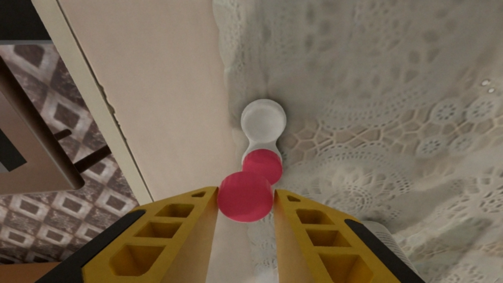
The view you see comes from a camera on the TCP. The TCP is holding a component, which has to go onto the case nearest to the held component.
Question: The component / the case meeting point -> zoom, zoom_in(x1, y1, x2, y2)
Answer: zoom_in(170, 50, 330, 210)
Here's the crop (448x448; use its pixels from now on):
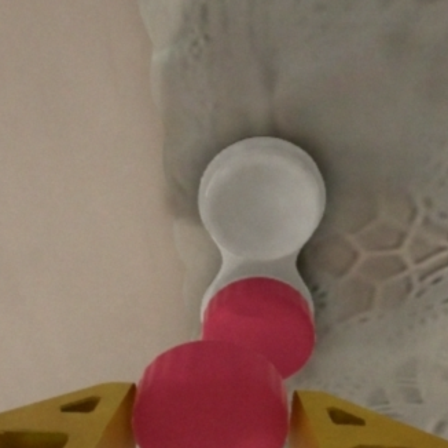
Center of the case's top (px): (262, 211)
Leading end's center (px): (212, 399)
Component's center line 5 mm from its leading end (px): (210, 419)
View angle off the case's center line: 24 degrees
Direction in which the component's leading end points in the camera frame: [0.02, -0.47, 0.88]
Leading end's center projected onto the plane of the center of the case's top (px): (217, 299)
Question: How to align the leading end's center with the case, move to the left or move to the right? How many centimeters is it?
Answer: 1.09 cm right
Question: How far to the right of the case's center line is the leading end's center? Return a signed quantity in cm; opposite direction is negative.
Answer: -1.09
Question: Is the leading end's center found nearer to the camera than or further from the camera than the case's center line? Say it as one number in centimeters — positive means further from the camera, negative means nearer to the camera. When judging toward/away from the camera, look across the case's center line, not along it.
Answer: 2.35
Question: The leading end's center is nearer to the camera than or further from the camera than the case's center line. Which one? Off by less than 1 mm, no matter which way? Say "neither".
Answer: Further
